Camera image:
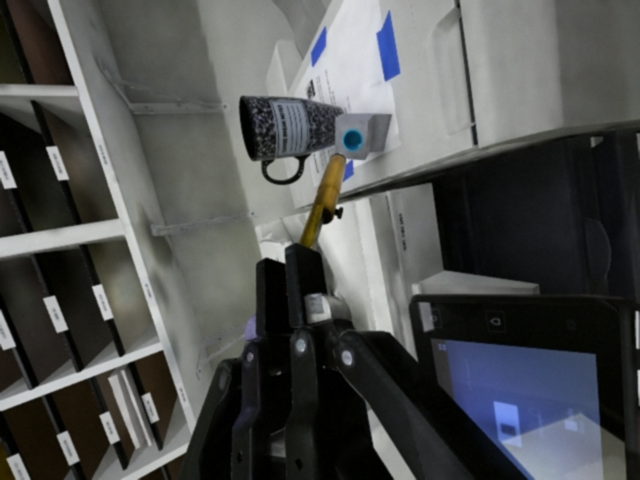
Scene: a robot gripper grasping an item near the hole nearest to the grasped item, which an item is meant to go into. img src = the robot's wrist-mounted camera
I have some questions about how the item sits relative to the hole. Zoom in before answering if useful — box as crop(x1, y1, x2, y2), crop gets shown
crop(290, 90, 390, 190)
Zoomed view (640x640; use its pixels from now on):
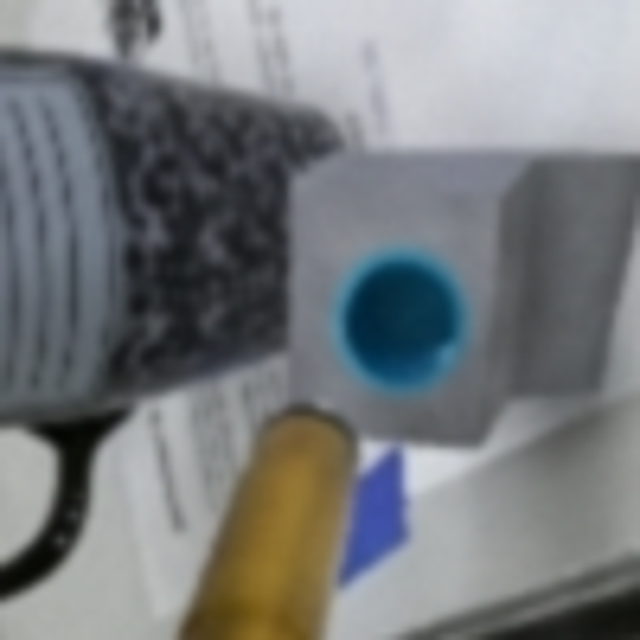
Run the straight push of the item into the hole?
No. Swing the item's rear end 11 deg left, pivoting on its leading end. Move the item 7.3 mm right and 9.2 mm up in the image. Then push it straight in.
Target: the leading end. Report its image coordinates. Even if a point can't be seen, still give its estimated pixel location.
x=318, y=415
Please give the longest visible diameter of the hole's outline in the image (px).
123
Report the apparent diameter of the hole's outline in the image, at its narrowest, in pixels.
113
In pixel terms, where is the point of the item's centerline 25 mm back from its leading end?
x=302, y=470
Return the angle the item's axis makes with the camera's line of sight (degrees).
21
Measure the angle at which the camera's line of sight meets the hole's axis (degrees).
20
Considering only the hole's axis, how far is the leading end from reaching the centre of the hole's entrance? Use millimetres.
Unclear from this far: about 11 to 41 mm. A closer look would settle it.
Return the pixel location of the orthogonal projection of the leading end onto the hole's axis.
x=362, y=366
